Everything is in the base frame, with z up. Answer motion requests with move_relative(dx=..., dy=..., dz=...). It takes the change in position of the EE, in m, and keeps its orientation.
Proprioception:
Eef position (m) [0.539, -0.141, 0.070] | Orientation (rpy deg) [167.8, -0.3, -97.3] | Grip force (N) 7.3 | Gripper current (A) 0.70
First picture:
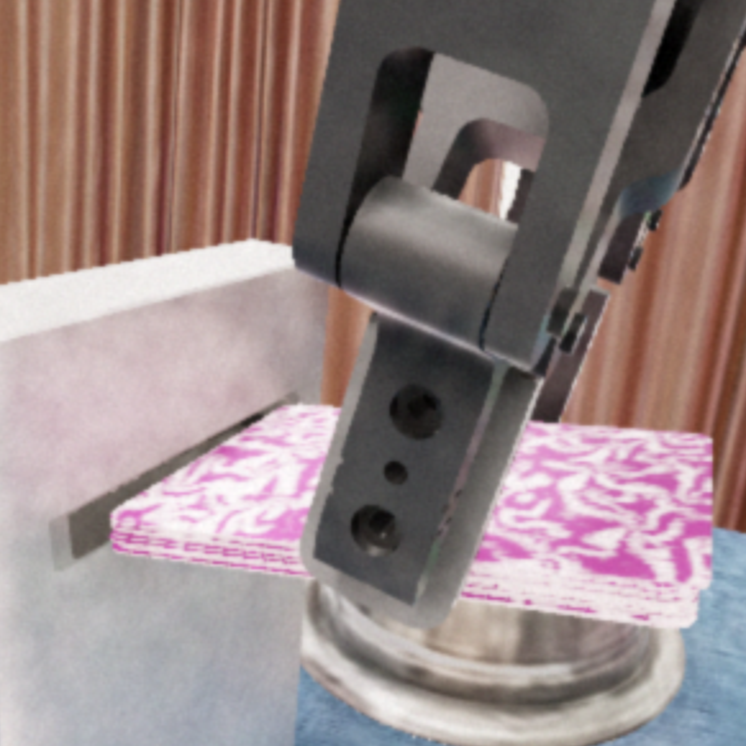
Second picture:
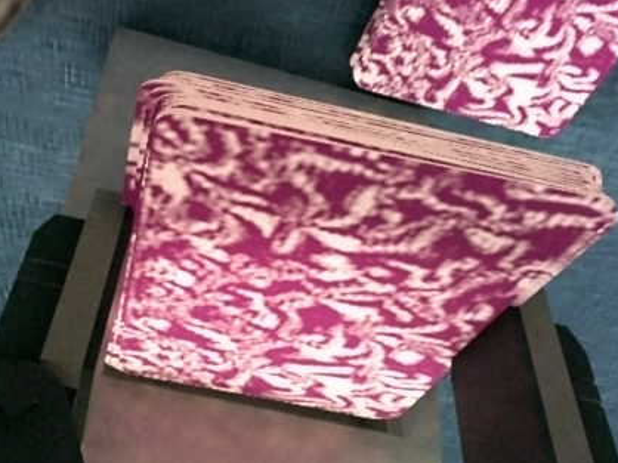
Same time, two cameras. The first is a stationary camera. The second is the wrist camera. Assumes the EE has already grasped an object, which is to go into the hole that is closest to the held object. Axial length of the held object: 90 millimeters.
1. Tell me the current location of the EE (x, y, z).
[0.539, -0.141, 0.070]
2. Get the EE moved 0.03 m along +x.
move_relative(dx=0.030, dy=0.000, dz=0.000)
